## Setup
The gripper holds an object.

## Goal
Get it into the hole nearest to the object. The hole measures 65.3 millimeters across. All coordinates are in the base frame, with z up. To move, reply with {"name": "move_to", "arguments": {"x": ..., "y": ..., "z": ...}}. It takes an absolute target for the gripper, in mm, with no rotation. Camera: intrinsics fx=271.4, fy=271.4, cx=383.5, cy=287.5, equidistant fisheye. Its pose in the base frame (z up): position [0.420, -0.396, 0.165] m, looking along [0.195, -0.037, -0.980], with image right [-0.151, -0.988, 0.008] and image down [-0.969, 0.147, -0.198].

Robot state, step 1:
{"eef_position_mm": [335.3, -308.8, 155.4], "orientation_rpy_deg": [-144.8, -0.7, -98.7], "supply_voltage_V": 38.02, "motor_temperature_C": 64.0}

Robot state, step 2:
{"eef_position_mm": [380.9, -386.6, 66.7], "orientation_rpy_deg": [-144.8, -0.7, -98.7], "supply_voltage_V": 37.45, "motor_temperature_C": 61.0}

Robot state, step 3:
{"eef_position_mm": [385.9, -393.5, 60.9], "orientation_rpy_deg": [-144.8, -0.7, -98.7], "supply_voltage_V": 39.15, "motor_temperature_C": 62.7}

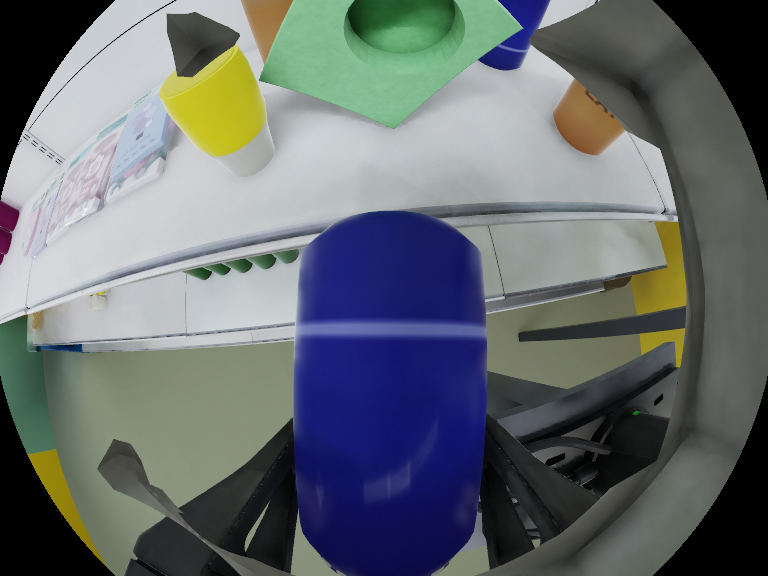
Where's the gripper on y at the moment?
-393.5

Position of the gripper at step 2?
[380.9, -386.6, 66.7]

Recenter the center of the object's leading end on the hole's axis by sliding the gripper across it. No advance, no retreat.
{"name": "move_to", "arguments": {"x": 384.6, "y": -402.8, "z": 86.7}}

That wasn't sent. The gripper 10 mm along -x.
{"name": "move_to", "arguments": {"x": 375.9, "y": -393.5, "z": 60.9}}
